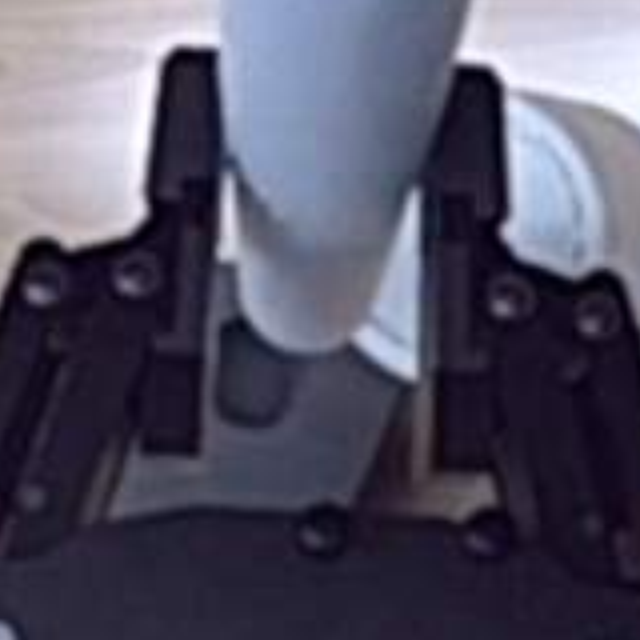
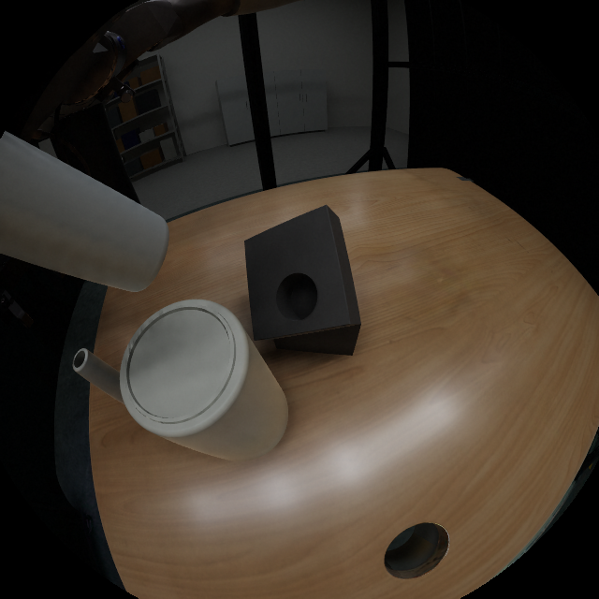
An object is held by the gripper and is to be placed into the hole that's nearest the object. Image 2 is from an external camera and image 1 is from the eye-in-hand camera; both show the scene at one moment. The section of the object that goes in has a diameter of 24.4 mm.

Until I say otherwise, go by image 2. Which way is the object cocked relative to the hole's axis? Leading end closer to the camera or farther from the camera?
Farther
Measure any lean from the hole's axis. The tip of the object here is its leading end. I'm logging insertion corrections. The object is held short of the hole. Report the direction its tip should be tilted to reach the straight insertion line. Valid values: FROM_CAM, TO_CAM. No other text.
TO_CAM
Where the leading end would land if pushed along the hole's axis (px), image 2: (303, 291)
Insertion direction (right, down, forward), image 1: [-0.22, 0.36, 0.90]
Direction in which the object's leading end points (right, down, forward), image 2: [0.35, 0.18, 0.92]
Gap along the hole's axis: 97.2 mm
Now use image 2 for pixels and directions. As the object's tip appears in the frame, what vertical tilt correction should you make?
Tip tilted up
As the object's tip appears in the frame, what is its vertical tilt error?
Tip tilted down
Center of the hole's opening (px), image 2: (295, 296)
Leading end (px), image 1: (309, 288)
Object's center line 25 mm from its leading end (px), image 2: (76, 225)
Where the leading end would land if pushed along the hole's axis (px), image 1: (227, 368)
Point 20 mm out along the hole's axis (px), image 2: (277, 293)
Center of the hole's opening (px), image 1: (251, 371)
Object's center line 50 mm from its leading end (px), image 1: (319, 198)
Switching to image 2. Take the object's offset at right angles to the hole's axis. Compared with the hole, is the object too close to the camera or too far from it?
Too close
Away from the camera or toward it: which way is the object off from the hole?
toward
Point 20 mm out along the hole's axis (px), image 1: (265, 359)
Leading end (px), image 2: (147, 254)
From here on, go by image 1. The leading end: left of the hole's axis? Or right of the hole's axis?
Left
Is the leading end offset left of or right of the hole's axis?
Left
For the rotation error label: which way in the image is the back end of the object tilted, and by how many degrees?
Left, 11°
